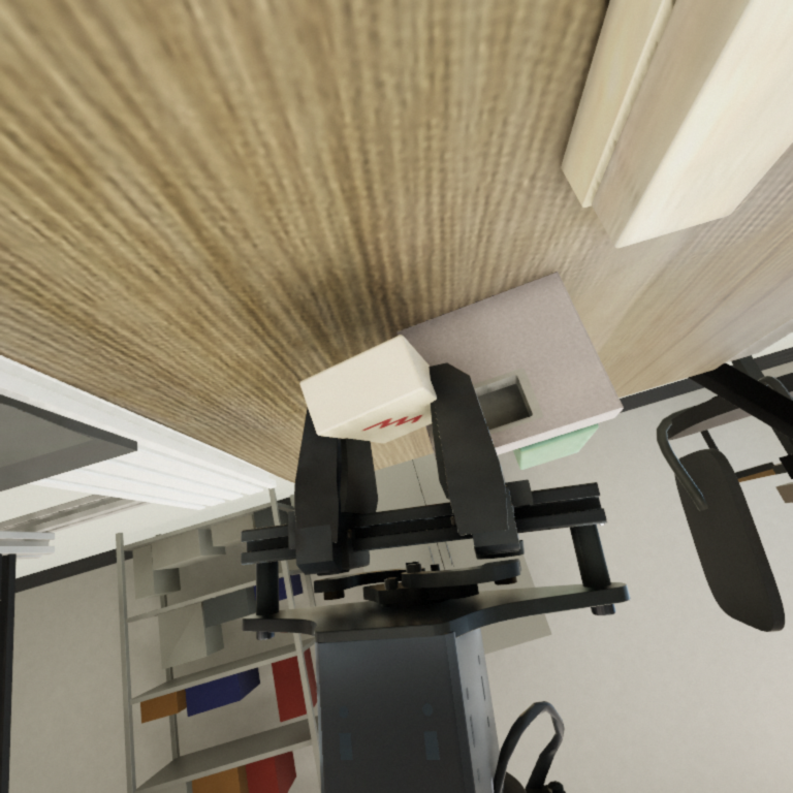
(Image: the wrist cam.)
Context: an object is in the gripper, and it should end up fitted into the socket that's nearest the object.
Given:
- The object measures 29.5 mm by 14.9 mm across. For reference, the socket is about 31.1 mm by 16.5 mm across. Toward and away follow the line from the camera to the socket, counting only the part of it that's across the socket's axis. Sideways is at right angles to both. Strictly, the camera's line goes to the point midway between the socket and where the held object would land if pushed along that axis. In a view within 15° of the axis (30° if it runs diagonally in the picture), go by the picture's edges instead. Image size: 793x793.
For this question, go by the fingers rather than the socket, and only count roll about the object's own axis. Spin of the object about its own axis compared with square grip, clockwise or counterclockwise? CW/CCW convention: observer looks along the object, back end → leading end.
counterclockwise
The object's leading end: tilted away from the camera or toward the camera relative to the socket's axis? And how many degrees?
8 degrees away
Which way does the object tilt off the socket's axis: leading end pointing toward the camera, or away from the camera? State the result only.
away
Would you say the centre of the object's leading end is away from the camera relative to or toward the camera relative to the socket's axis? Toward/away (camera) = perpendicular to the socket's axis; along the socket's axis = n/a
away
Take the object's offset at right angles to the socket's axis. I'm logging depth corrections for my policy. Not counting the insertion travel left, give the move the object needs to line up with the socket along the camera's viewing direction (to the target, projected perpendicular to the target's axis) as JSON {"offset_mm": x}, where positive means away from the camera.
{"offset_mm": -11.8}
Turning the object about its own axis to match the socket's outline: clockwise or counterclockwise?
clockwise
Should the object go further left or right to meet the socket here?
right
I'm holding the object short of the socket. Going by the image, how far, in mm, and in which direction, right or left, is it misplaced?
23.7 mm, left
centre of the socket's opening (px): [483, 408]
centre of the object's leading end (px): [411, 410]
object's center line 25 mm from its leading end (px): [395, 402]
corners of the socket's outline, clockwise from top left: [436, 401], [516, 374], [533, 415], [450, 442]
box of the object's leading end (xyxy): [369, 377, 455, 444]
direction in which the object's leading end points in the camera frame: [0.24, 0.14, 0.96]
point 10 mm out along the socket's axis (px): [481, 401]
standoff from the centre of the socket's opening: 2.7 mm
